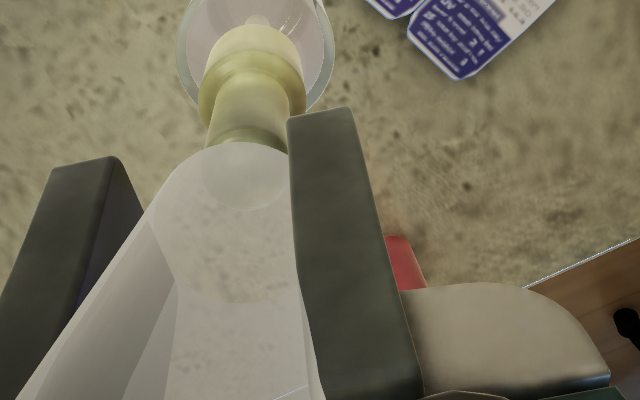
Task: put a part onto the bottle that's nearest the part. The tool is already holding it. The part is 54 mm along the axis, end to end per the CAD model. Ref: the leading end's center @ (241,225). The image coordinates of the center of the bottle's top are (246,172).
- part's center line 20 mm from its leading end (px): (220,302)
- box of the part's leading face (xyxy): [154, 142, 327, 302]
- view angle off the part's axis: 22°
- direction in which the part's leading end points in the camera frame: [-0.01, -0.33, 0.95]
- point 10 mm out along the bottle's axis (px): (244,208)
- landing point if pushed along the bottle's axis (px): (242,197)
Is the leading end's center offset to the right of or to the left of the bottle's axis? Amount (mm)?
0.3 mm left
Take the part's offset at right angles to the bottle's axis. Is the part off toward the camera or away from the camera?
away from the camera
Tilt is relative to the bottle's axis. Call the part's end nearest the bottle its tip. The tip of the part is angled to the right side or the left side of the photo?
It is angled to the right side.
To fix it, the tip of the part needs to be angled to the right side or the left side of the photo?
It needs to be angled to the left side.
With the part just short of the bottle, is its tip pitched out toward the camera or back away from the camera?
Back away from the camera
